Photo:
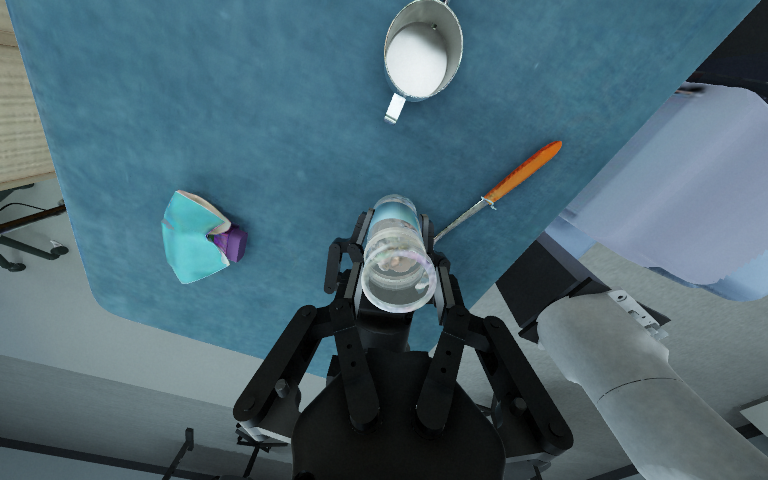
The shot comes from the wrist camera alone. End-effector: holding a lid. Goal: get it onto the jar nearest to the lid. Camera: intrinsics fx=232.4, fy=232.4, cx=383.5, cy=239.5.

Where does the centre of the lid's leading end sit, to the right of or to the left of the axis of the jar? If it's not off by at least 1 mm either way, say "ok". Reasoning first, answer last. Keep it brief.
Leading end at [398, 275], jar at [395, 267]
Gap along the axis ≈ 14.3 mm
Pushed straight on, it lands at [398, 264]
Its miss has a component of 2.6 px to the right
Scale that way ≈ 1.21 px/mm
Offset = 2.6 / 1.21 = 2.1 mm
So: right

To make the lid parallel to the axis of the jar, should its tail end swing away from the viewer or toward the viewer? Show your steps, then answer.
Leading end at [398, 275]
10 mm back along its center line: [398, 282]
If it were straight, that would be at [398, 284]
The difference has a component of 1.5 px toward the viewer
At about 1.04 px/mm, that's 1.5 / 1.04 = 1.4 mm
Its tail end leans asin(1.4 / 10) = 8° that way, so its leading end points away from the viewer
So: away

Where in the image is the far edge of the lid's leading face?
[398, 304]

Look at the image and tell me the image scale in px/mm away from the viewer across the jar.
1.0

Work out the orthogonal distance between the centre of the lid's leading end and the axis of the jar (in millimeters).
3.5
